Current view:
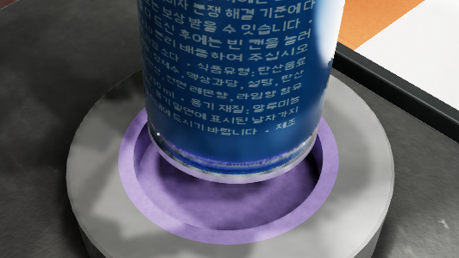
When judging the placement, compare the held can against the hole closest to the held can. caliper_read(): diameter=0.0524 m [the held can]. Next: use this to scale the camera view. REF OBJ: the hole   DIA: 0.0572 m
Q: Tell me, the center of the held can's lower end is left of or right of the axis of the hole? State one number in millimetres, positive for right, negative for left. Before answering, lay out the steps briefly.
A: Lower end at (231, 122), hole at (227, 151)
Gap along the axis ≈ 3.6 mm
Pushed straight in, it lands at (231, 130)
Its miss has a component of 4.9 px right
Scale that way ≈ 3.26 px/mm
Offset = 4.9 / 3.26 = 1.5 mm
Answer: +1.5
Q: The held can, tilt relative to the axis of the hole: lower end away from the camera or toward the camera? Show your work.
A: If it were straight, the held can would be seen about 44° from end-on
It's seen about 48° from end-on
Its upper end leans 48 - 44 = 4° away from the camera, so its lower end points toward the camera
Answer: Toward
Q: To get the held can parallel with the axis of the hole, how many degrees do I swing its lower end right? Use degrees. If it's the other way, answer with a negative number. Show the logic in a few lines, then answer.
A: Lower end at (231, 122)
30 mm back along its center line: (236, 40)
If it were straight, that would be at (231, 45)
The difference has a component of 5.4 px right
At about 3.7 px/mm, that's 5.4 / 3.7 = 1.5 mm
Its upper end leans asin(1.5 / 30) = 3° that way, so its lower end points left
Answer: +3
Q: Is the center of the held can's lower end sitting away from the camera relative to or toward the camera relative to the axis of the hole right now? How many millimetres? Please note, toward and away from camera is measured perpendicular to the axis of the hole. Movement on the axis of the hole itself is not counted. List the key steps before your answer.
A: Lower end at (231, 122), hole at (227, 151)
Gap along the axis ≈ 3.6 mm
Pushed straight in, it lands at (231, 130)
Its miss has a component of 20.7 px away from the camera
Scale that way ≈ 2.41 px/mm
Offset = 20.7 / 2.41 = 8.6 mm
Answer: 8.6 mm away
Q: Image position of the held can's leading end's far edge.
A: (230, 71)
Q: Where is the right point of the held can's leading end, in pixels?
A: (316, 124)
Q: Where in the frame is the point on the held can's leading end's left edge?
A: (147, 120)
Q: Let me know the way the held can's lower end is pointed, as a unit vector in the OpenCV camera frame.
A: [0.01, 0.70, 0.71]
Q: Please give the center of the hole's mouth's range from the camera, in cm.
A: 18.0 cm
